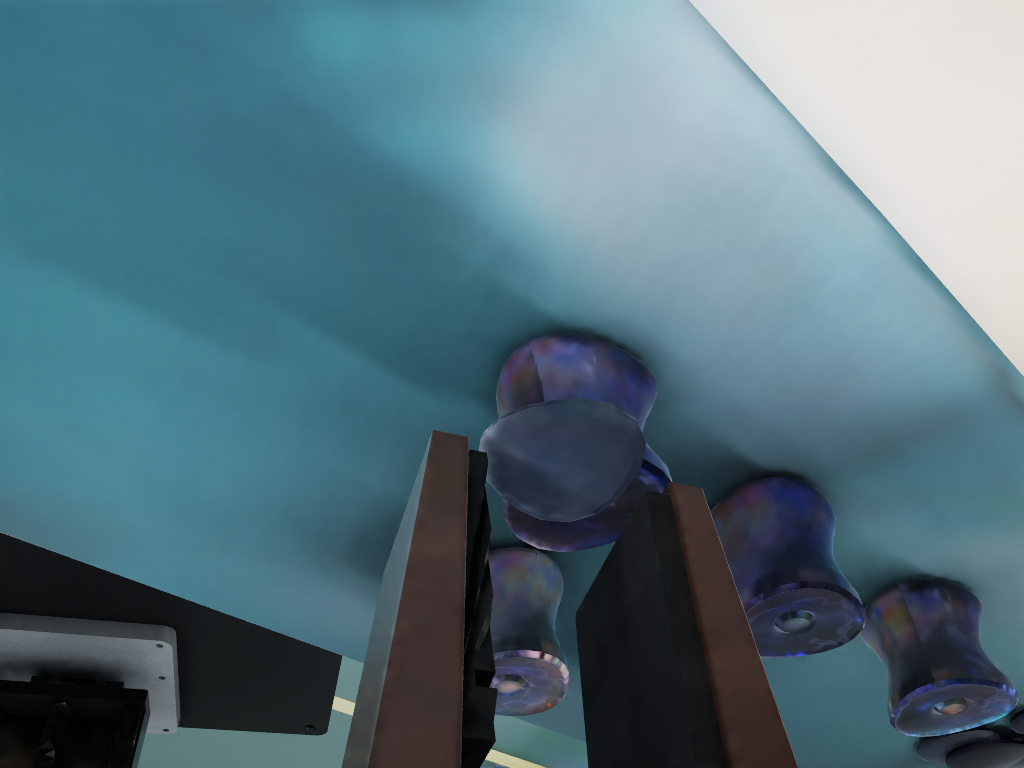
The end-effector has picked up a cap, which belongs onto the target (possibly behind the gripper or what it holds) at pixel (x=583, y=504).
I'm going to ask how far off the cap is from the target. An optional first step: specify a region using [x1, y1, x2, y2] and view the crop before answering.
[330, 180, 790, 640]
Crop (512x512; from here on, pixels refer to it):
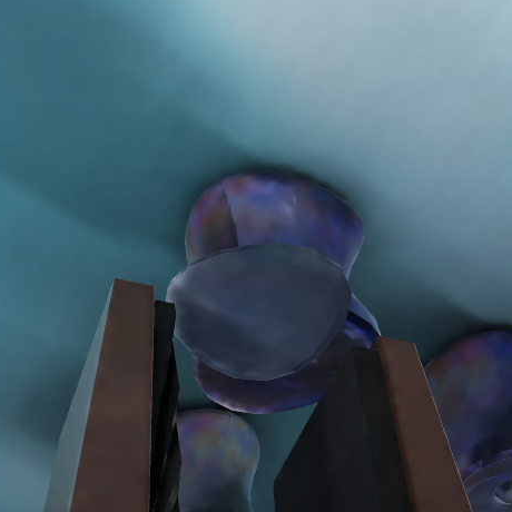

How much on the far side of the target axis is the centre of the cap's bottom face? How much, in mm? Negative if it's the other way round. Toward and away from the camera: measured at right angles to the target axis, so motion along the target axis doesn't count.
-13

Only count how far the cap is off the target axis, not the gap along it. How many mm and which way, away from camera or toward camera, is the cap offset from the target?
13 mm toward the camera.

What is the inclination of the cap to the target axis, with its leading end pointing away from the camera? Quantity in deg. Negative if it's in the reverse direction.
7

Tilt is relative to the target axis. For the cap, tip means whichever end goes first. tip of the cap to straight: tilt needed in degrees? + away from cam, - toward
-7°
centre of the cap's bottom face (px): (258, 307)
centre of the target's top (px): (281, 360)
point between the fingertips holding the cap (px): (230, 399)
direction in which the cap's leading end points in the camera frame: [-0.03, -0.63, 0.78]
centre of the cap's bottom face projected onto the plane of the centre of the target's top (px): (256, 294)
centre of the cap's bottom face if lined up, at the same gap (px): (283, 374)
